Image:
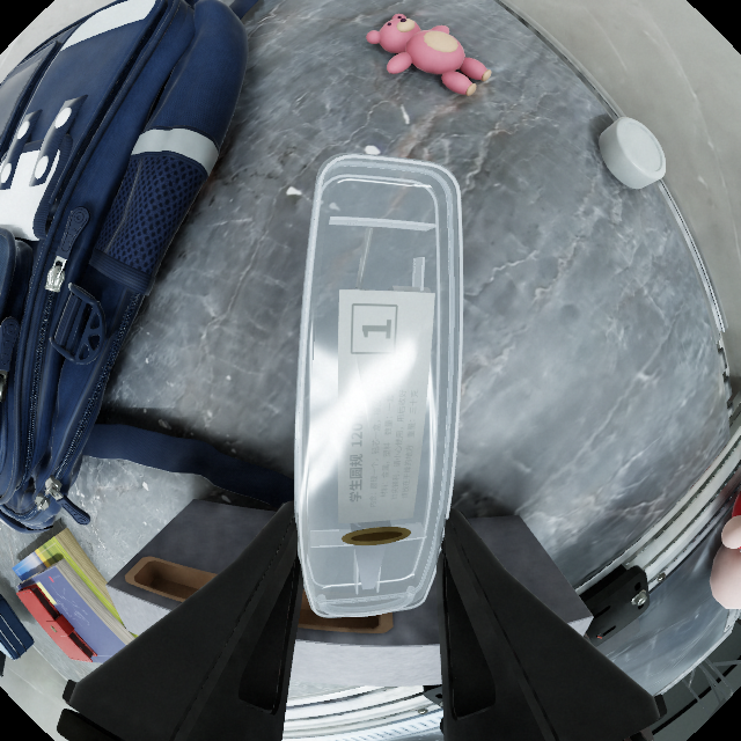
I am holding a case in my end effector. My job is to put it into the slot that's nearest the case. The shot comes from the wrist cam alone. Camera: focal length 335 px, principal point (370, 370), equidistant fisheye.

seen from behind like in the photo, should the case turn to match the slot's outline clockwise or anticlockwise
clockwise

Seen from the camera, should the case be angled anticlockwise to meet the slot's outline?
No

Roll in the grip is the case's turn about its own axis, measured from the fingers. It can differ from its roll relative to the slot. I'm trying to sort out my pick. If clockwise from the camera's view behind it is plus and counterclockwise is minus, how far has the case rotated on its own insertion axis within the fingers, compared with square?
-11°

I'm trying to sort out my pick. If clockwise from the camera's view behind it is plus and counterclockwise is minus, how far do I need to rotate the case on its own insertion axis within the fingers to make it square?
11°

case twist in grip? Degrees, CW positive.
-11°

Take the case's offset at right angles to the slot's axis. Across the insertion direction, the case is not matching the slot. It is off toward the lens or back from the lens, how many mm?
Toward the lens, 1.9 mm.

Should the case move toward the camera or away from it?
away

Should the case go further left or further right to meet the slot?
left

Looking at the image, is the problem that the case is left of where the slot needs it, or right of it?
It's right of it.

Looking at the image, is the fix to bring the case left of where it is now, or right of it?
The fix is to bring it left.

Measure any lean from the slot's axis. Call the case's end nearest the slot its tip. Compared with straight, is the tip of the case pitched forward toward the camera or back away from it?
The tip is pitched back away from the camera.
